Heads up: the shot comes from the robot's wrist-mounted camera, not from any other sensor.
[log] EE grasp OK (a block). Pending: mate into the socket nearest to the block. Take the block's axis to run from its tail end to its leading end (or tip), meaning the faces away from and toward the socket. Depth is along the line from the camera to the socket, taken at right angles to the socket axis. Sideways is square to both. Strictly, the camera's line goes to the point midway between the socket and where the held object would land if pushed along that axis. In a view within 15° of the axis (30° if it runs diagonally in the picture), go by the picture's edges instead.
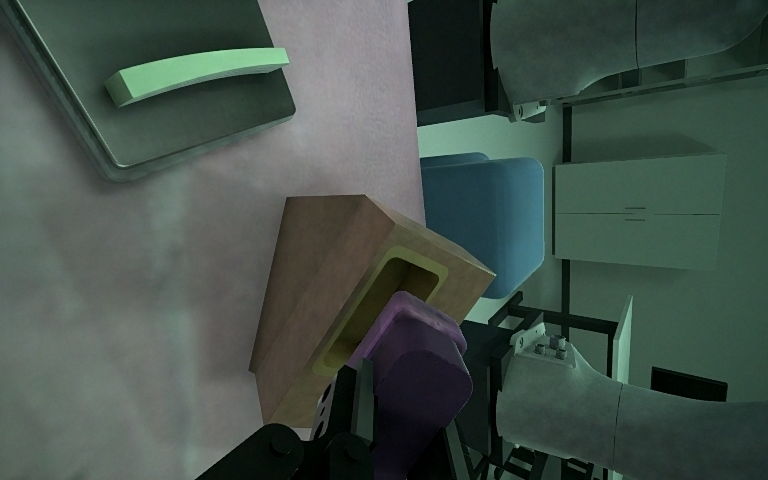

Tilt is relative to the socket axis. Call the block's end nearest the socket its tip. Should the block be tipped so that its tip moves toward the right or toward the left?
Its tip should move toward the left.
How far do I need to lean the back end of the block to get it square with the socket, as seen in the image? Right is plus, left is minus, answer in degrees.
13°
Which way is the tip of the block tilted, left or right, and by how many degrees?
Right, 13 degrees
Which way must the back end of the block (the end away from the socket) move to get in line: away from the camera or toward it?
Away from the camera
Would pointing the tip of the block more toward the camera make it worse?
No
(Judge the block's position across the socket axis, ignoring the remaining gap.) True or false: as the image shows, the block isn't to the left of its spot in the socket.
False
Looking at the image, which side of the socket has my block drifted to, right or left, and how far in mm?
Left, 7.1 mm
